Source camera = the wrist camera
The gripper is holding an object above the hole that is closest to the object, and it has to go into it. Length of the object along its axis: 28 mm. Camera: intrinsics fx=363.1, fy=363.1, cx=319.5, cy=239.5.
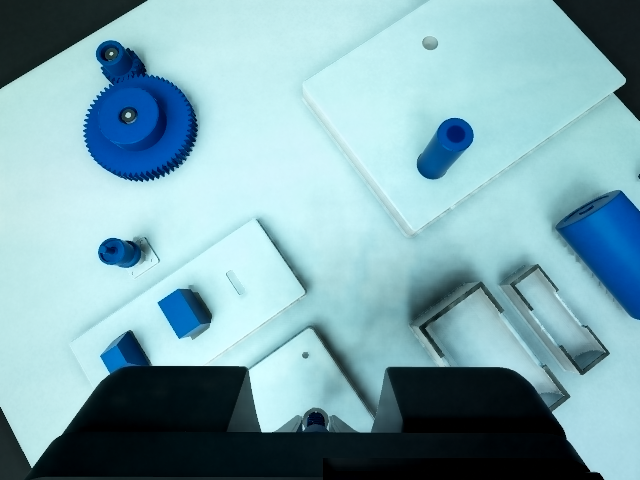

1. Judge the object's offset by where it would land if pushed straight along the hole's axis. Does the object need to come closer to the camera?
No.
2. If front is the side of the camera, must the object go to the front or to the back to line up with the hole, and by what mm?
To the back, 3.8 mm.
